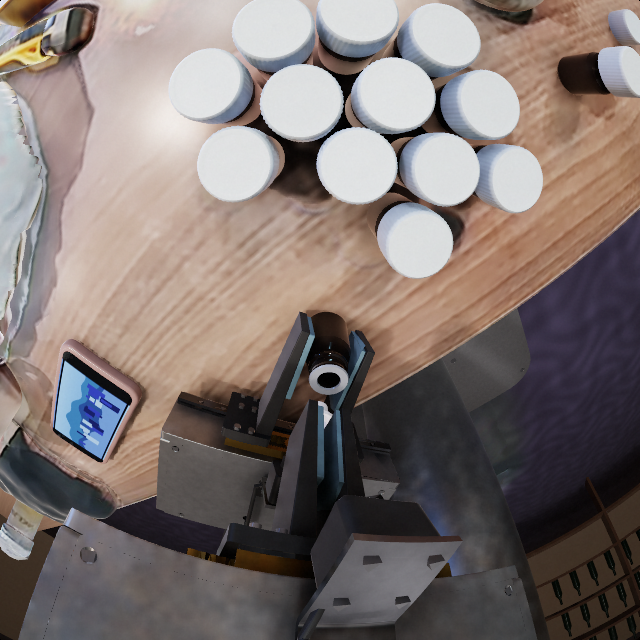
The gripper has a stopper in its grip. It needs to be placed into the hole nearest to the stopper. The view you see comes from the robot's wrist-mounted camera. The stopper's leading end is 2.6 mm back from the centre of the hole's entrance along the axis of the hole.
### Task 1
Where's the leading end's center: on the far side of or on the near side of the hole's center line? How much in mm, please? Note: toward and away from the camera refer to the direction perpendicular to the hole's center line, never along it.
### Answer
16 mm to the far side
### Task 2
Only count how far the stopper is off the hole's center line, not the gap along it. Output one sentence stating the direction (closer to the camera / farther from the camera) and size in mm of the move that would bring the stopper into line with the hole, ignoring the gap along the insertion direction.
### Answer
Move it 16 mm closer to the camera.
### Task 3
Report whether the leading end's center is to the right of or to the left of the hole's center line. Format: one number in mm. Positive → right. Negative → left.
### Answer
-6
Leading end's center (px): (317, 408)
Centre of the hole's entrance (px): (328, 381)
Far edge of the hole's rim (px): (328, 389)
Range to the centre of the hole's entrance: 14.9 cm
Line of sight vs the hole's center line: 42.7°
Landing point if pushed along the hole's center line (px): (317, 404)
